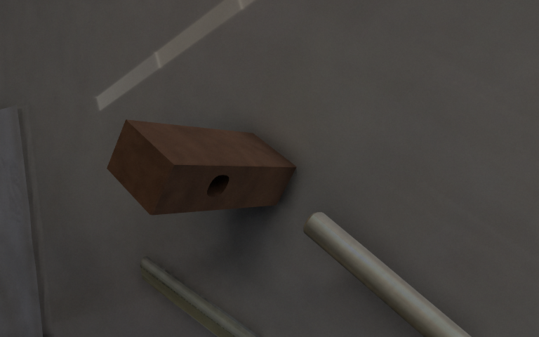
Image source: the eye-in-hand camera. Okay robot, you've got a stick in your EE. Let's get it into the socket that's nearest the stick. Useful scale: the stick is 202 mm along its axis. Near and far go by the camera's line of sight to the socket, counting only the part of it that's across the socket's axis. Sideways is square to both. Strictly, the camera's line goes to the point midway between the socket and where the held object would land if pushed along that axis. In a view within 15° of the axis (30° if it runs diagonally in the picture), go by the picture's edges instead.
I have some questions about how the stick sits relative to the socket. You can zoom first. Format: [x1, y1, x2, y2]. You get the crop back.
[190, 70, 410, 290]
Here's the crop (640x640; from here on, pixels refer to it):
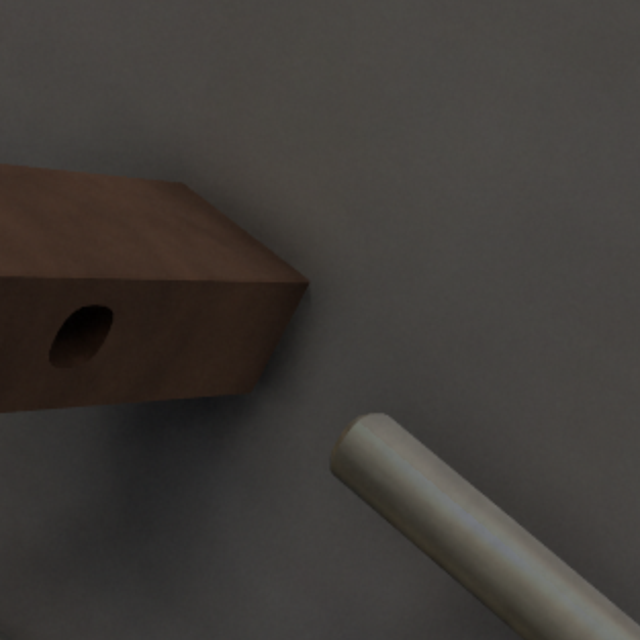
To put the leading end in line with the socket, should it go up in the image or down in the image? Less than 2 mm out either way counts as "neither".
down
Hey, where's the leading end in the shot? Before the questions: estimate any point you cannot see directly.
(353, 438)
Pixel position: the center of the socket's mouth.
(81, 337)
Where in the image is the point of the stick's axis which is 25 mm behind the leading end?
(578, 625)
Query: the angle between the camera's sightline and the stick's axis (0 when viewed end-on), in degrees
66°
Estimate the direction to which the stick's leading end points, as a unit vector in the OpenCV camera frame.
[-0.66, -0.53, 0.53]
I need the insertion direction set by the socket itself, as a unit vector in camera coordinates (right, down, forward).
[-0.67, -0.54, 0.52]
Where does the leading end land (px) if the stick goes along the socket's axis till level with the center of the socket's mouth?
(142, 263)
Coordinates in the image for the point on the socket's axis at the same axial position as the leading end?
(285, 521)
